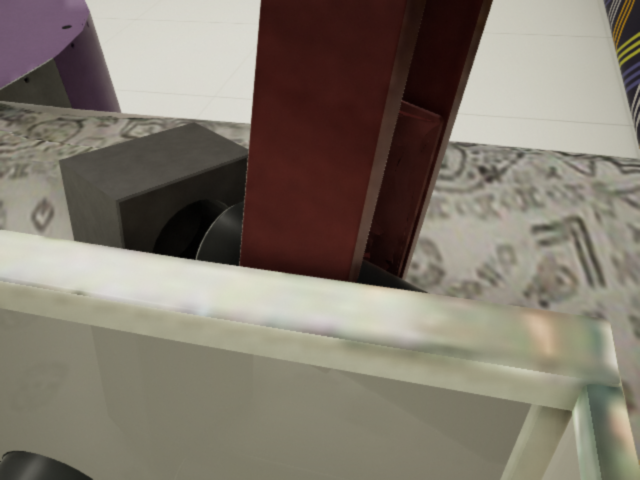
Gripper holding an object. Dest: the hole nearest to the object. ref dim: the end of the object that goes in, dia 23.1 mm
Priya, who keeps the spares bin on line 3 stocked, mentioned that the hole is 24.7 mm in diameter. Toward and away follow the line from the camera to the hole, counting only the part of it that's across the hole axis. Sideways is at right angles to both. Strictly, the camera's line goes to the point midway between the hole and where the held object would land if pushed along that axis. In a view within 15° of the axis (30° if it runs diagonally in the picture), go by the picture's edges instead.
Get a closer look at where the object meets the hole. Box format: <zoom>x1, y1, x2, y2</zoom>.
<zoom>90, 120, 330, 360</zoom>
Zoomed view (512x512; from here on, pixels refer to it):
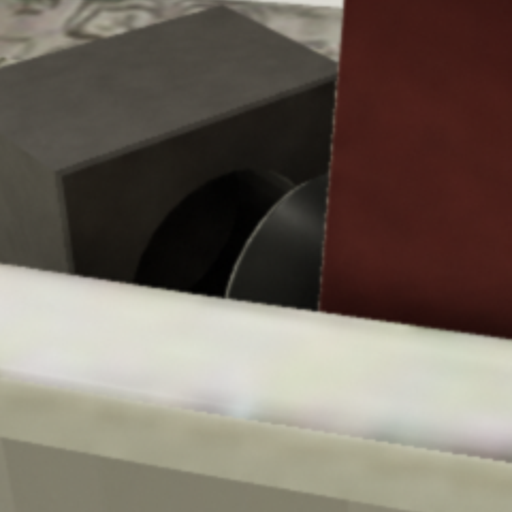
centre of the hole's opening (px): (227, 271)
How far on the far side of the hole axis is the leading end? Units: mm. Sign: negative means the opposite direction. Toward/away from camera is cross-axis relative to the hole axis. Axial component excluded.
-3.3
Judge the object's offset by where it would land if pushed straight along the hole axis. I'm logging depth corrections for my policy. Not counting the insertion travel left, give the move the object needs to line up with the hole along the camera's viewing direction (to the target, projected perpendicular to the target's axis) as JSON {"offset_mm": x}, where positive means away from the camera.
{"offset_mm": 3.3}
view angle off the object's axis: 64 degrees
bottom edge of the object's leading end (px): (228, 359)
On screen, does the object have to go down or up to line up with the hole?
Down
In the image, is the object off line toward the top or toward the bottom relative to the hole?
Toward the top
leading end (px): (285, 264)
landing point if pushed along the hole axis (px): (231, 229)
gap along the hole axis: 9.4 mm
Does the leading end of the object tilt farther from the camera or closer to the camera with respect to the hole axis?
closer
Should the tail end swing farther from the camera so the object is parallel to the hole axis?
no
